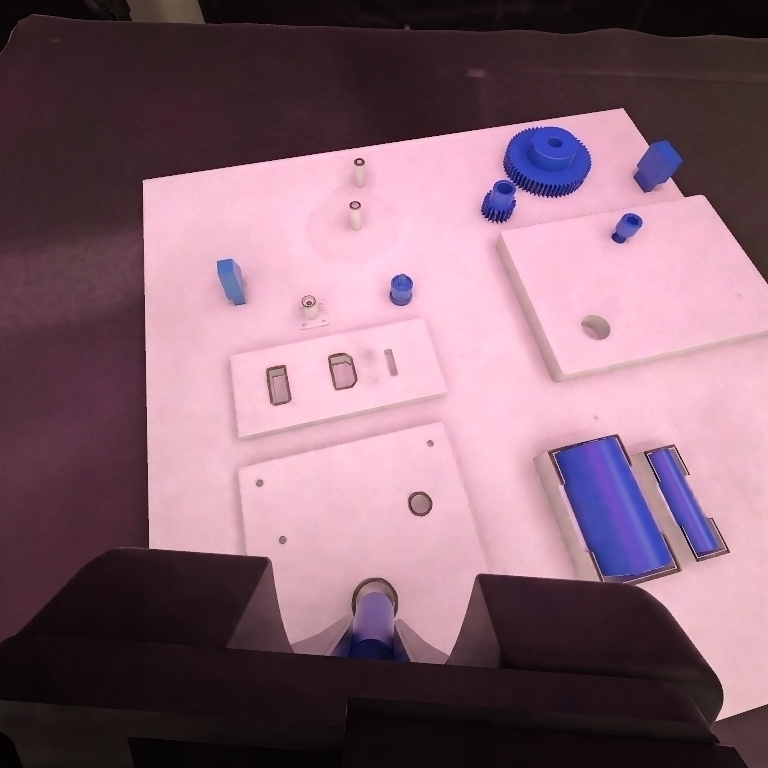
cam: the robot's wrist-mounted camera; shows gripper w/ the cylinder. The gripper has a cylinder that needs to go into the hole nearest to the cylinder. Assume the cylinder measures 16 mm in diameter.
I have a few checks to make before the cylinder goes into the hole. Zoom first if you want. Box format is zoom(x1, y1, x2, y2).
zoom(320, 570, 450, 700)
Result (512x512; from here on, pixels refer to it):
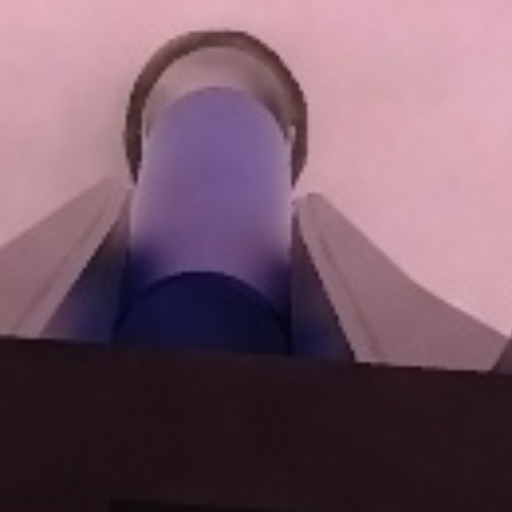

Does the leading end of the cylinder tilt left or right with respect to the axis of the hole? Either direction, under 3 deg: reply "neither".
neither

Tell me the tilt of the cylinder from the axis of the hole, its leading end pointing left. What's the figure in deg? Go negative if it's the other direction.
-1
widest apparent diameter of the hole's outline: 173 px
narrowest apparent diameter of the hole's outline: 150 px
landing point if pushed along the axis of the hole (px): [216, 147]

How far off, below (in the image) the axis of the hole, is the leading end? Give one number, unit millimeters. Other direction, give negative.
1.6

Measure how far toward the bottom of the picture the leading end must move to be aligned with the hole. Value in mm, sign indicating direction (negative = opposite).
-1.6
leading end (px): [216, 164]
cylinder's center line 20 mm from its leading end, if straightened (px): [215, 197]
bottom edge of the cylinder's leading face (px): [215, 246]
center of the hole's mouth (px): [217, 131]
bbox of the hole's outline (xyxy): [142, 47, 292, 218]

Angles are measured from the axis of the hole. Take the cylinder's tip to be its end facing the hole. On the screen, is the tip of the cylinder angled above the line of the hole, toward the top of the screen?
Yes

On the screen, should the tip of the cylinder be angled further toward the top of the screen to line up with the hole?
No
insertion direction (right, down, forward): [-0.02, 0.37, 0.93]

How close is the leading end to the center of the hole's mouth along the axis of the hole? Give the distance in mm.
Unclear from nearly end-on: roughly 8 to 29 mm. A side view would help.
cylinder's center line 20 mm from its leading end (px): [210, 238]
